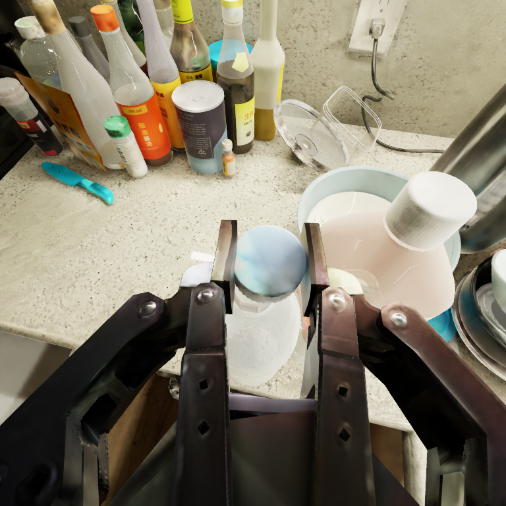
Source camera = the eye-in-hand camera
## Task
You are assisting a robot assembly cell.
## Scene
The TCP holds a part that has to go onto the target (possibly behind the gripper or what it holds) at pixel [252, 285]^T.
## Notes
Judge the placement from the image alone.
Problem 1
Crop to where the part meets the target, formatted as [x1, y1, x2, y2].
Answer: [200, 210, 370, 380]
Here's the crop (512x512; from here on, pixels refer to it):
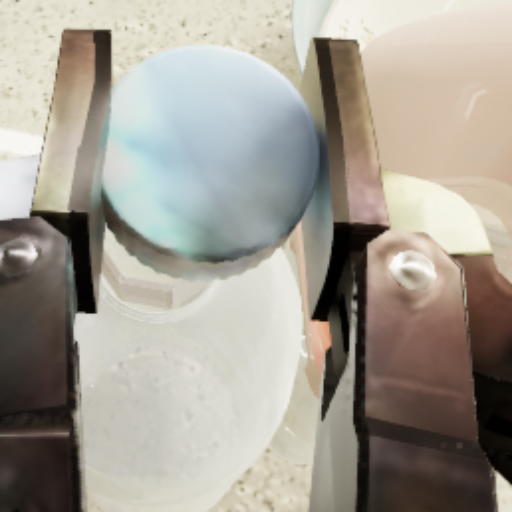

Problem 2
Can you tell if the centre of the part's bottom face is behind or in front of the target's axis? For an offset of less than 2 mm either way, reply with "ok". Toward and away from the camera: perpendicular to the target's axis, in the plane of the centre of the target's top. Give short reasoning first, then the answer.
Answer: Lower end at [199, 177], target at [157, 227]
Gap along the axis ≈ 36.0 mm
Pushed straight on, it lands at [190, 259]
Its miss has a component of 30.3 px toward the viewer
Scale that way ≈ 4.81 px/mm
Offset = 30.3 / 4.81 = 6.3 mm
Answer: in front

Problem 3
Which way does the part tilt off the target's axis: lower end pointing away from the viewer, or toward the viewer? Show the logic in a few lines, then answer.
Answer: Lower end at [199, 177]
10 mm back along its center line: [203, 156]
If it were straight, that would be at [203, 146]
The difference has a component of 10.0 px toward the viewer
At about 6.17 px/mm, that's 10.0 / 6.17 = 1.6 mm
Its top leans asin(1.6 / 10) = 9° that way, so its lower end points away from the viewer
Answer: away

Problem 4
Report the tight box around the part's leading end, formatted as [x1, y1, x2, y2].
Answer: [95, 81, 305, 282]

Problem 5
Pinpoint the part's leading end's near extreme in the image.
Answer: [194, 282]

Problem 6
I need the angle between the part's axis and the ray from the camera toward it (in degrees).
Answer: 17

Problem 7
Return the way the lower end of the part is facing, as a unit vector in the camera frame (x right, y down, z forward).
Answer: [-0.01, 0.35, 0.94]

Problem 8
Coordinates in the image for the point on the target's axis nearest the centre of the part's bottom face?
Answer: [158, 138]
